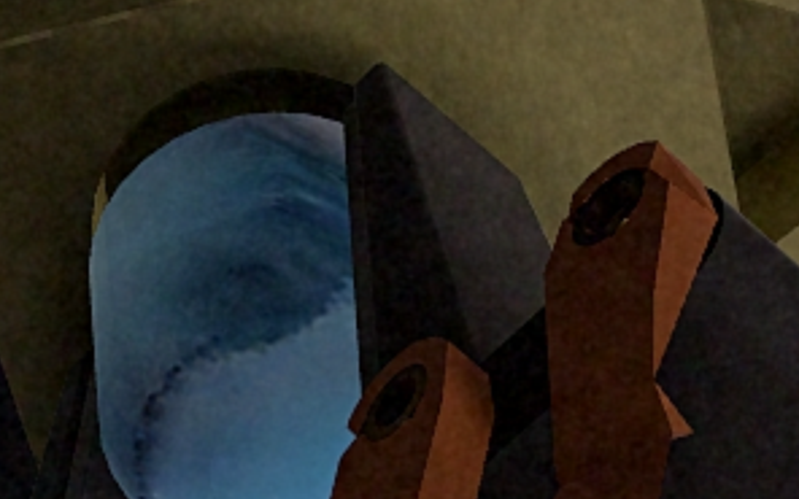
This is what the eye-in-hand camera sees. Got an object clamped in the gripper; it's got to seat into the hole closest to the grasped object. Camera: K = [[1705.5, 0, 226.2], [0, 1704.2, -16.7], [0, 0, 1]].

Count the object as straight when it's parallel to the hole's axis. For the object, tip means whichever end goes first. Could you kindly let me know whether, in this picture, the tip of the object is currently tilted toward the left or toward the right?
The tip is tilted toward the left.
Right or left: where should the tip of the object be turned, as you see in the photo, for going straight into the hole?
right
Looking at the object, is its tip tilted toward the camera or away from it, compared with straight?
toward
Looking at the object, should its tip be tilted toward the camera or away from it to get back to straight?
away
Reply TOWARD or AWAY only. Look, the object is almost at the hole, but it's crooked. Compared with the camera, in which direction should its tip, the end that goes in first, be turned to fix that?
AWAY
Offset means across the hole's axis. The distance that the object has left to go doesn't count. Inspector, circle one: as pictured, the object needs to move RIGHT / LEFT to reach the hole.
Right
